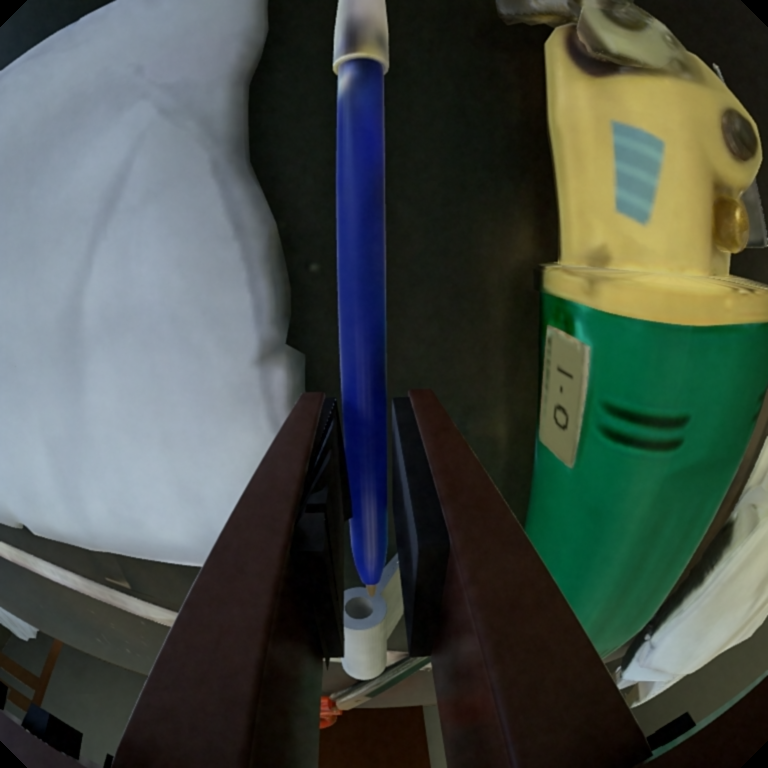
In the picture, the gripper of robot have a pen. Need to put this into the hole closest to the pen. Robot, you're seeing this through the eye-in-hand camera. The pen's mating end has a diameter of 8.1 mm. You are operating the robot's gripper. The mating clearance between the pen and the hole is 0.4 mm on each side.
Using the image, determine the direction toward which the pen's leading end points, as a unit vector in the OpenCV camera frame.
[0.01, 0.96, 0.30]
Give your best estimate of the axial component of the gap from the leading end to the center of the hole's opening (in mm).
17.4 mm
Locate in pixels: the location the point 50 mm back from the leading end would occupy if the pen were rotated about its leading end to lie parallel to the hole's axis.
(366, 430)
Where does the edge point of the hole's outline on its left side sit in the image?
(344, 608)
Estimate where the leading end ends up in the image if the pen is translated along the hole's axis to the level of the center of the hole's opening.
(373, 630)
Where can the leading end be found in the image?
(371, 598)
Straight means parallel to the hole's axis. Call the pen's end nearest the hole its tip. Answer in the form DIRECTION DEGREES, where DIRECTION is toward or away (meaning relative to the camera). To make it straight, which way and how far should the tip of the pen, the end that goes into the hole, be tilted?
away 3.5
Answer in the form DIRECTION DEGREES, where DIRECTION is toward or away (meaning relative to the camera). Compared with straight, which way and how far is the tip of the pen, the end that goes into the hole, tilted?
toward 3.5
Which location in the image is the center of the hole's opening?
(359, 607)
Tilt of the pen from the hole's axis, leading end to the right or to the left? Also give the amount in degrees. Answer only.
right, 0.2 degrees
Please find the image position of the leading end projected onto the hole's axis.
(356, 574)
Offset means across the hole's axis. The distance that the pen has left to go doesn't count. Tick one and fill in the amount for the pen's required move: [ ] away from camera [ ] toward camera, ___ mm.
Away from camera, 8.7 mm
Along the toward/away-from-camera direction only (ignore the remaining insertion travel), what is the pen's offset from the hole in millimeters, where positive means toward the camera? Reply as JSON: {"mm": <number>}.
{"mm": 8.7}
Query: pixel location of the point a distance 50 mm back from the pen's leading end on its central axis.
(364, 423)
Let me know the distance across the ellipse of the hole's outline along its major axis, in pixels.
29 px
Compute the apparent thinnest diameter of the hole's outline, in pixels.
22 px
